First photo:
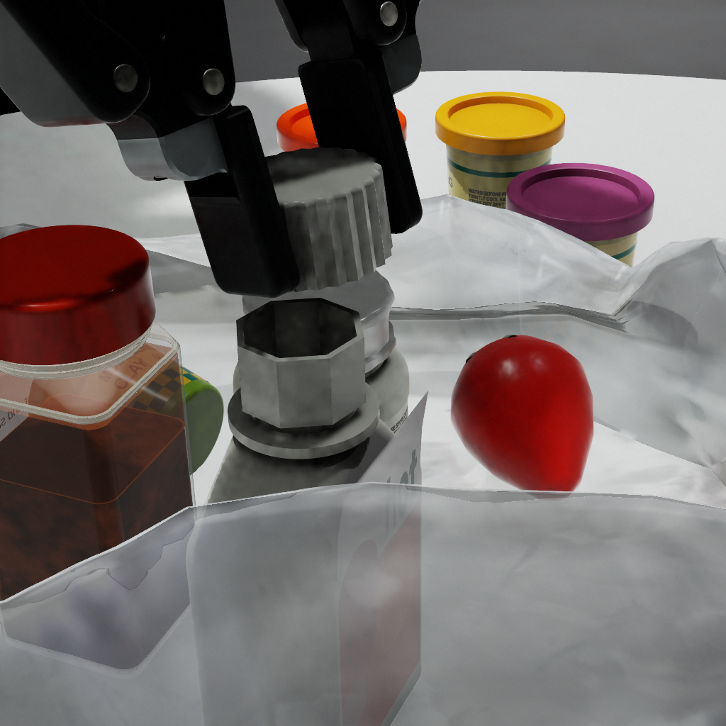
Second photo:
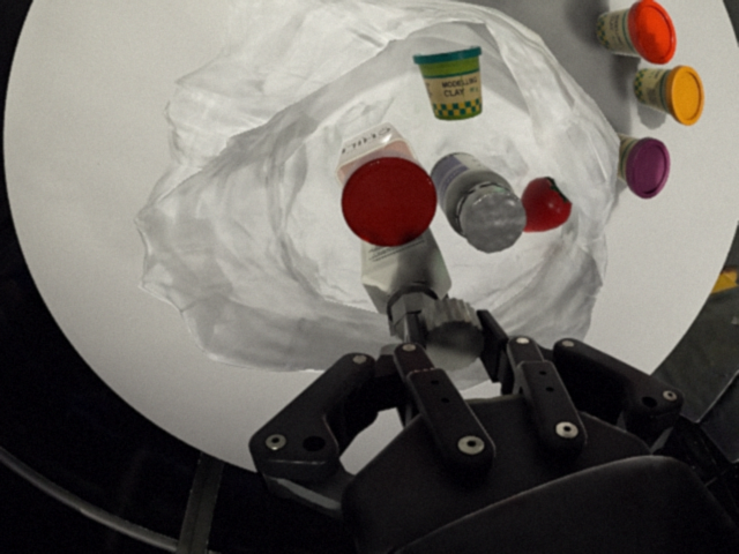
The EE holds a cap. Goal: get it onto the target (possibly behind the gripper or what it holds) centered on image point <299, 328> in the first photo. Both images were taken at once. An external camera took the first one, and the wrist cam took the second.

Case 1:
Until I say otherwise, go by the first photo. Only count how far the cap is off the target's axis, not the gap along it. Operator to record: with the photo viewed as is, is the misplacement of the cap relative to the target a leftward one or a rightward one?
Rightward
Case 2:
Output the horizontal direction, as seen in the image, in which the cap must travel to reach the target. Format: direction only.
left
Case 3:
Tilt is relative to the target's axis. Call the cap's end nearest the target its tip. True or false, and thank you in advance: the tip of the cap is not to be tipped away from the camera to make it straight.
False
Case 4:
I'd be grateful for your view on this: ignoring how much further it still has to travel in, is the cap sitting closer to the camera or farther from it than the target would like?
farther
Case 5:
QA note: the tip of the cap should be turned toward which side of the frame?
Left
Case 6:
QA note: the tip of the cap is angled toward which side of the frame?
Right
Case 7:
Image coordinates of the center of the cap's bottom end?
(315, 257)
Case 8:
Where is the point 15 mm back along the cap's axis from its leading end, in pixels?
(305, 191)
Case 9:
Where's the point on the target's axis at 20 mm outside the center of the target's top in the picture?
(295, 240)
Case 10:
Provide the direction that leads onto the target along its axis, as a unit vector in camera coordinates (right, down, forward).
[0.02, 0.86, 0.51]
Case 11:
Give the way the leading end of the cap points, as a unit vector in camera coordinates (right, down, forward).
[0.12, 0.87, 0.47]
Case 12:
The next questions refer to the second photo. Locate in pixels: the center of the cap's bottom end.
(446, 324)
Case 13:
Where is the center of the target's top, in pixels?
(418, 329)
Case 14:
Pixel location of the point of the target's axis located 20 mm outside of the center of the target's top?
(423, 355)
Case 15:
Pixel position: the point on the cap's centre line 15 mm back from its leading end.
(451, 342)
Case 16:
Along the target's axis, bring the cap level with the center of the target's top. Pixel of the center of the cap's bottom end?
(442, 314)
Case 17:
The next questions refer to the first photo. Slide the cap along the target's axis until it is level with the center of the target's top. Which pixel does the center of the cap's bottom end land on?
(316, 292)
